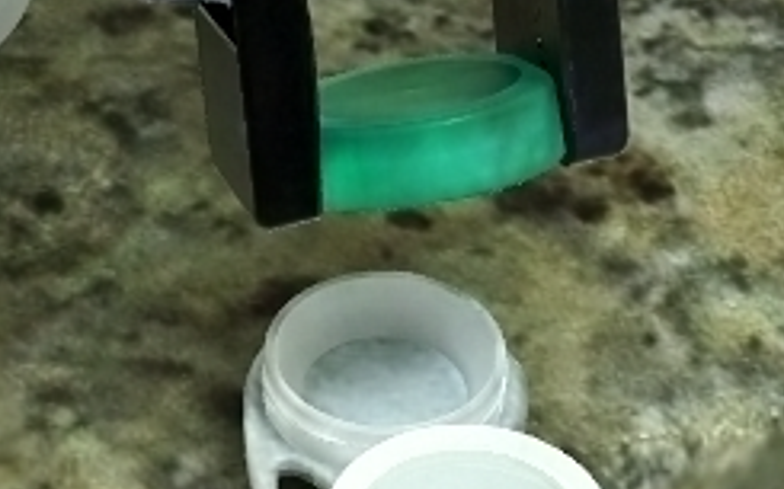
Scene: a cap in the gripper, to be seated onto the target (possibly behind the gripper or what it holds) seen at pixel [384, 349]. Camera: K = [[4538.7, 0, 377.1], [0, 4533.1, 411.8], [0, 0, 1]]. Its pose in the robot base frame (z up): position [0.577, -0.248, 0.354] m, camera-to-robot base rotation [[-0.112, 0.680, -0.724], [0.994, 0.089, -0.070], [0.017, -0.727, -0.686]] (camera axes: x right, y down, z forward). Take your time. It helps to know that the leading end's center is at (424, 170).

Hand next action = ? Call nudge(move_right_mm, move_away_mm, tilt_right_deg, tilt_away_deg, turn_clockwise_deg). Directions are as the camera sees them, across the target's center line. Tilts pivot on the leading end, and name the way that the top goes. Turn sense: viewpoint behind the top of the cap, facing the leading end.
nudge(-3.8, -2.5, 10, -26, 0)
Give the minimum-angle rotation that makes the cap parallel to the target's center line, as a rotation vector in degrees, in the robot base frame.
[-13, 25, 0]
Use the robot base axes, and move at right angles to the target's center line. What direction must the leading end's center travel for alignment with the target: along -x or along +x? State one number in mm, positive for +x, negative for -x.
2.8
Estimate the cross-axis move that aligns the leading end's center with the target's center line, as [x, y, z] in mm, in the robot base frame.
[2.8, -3.6, 0.0]
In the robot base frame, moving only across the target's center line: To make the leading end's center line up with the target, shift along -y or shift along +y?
-y
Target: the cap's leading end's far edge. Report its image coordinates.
(436, 134)
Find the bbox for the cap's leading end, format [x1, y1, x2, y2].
[284, 130, 566, 212]
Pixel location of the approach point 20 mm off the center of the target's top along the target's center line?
(388, 212)
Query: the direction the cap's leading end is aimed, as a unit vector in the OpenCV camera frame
[0.15, 0.94, 0.30]
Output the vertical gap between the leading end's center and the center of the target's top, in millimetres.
24.0
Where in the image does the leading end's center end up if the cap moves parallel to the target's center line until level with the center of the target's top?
(419, 335)
